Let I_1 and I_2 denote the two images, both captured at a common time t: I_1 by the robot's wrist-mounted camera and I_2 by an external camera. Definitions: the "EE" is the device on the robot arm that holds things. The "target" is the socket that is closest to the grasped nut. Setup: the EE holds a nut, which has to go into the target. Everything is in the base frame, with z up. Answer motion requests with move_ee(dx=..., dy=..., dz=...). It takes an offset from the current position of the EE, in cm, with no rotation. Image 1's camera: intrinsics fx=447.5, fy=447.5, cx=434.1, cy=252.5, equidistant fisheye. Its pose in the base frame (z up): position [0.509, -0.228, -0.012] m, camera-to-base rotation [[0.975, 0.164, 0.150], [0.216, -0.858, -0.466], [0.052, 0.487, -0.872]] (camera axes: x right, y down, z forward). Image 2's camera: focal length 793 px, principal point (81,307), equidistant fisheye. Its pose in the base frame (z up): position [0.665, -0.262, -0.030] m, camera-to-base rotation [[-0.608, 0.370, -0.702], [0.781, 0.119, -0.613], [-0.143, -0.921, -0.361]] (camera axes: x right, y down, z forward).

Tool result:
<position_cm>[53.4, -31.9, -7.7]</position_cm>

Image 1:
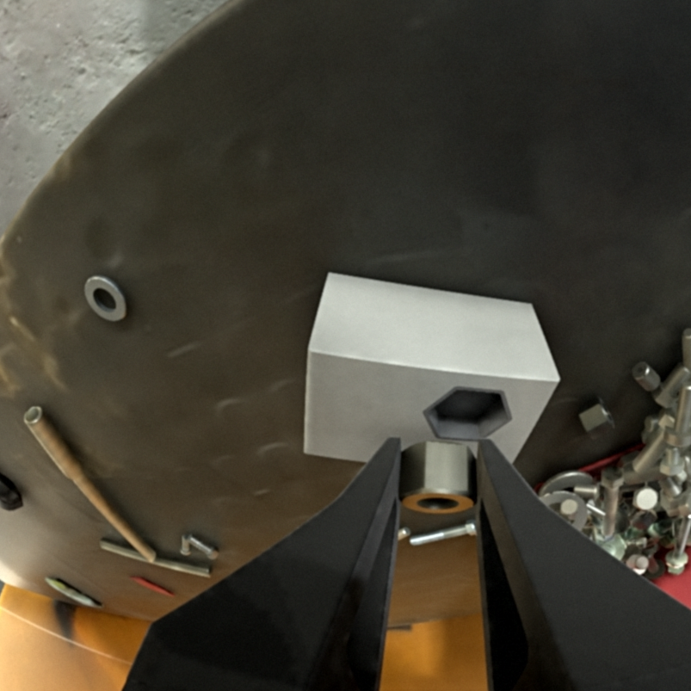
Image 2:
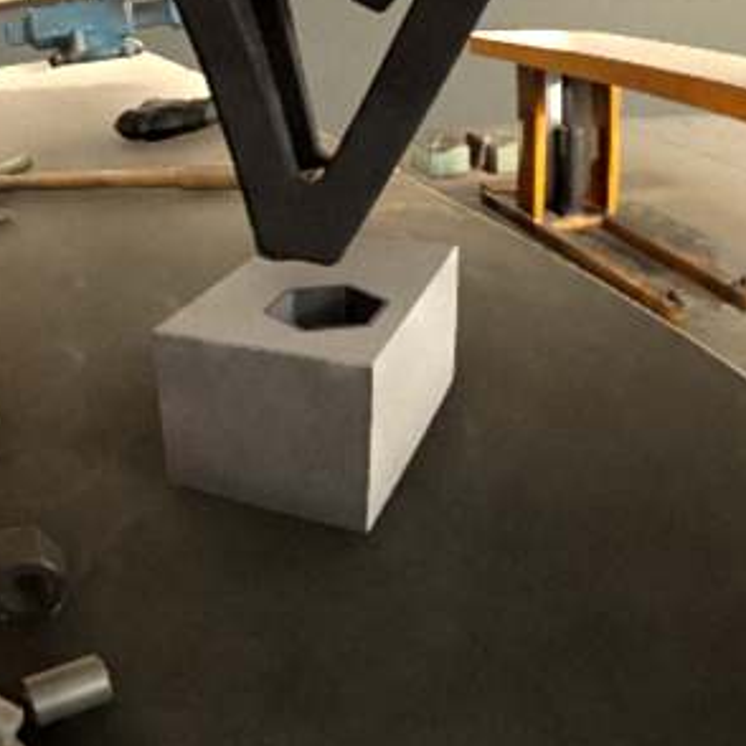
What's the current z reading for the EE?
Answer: -7.7 cm
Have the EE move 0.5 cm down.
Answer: move_ee(dx=0.0, dy=0.0, dz=-0.5)
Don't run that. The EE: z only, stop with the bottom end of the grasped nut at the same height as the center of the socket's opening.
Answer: move_ee(dx=0.0, dy=0.0, dz=-0.8)
